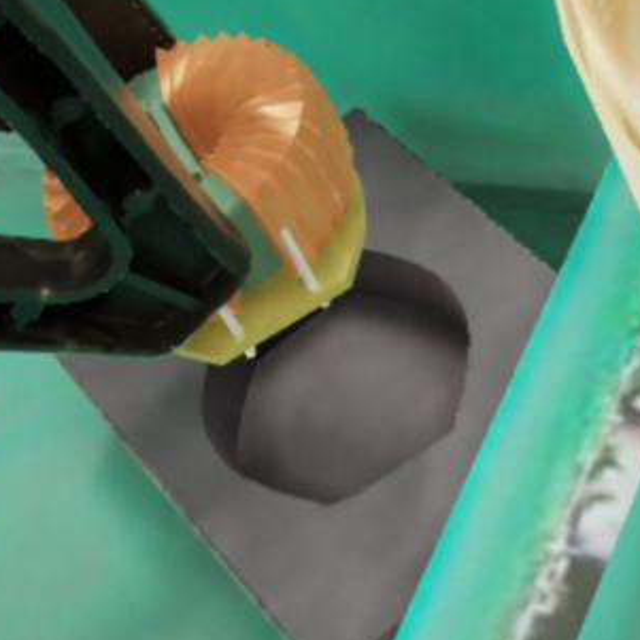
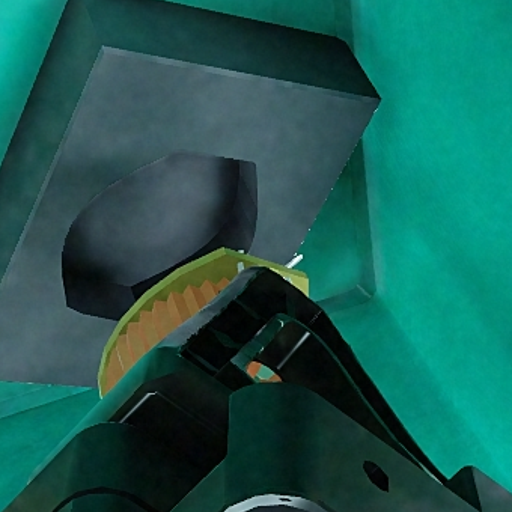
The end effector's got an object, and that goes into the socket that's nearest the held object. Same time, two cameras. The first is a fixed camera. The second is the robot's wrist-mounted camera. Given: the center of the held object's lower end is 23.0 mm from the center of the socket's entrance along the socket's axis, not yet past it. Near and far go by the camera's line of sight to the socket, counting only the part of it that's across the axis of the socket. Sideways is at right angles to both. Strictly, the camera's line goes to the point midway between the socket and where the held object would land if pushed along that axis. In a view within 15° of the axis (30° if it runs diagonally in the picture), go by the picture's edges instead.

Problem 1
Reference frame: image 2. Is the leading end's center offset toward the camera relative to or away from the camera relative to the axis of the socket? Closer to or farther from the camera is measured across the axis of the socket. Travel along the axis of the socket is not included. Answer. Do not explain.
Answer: toward
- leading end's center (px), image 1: x=232, y=231
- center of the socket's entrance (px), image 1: x=332, y=368
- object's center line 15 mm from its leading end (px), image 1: x=170, y=135
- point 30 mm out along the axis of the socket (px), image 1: x=221, y=191
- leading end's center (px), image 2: x=202, y=336
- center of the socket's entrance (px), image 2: x=160, y=242
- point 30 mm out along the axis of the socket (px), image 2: x=216, y=382
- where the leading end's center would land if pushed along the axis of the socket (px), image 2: x=160, y=231
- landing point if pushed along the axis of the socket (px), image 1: x=316, y=364

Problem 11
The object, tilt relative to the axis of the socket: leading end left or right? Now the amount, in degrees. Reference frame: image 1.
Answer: 0°

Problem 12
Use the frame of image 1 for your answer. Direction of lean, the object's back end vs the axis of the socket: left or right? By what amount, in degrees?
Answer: 0°
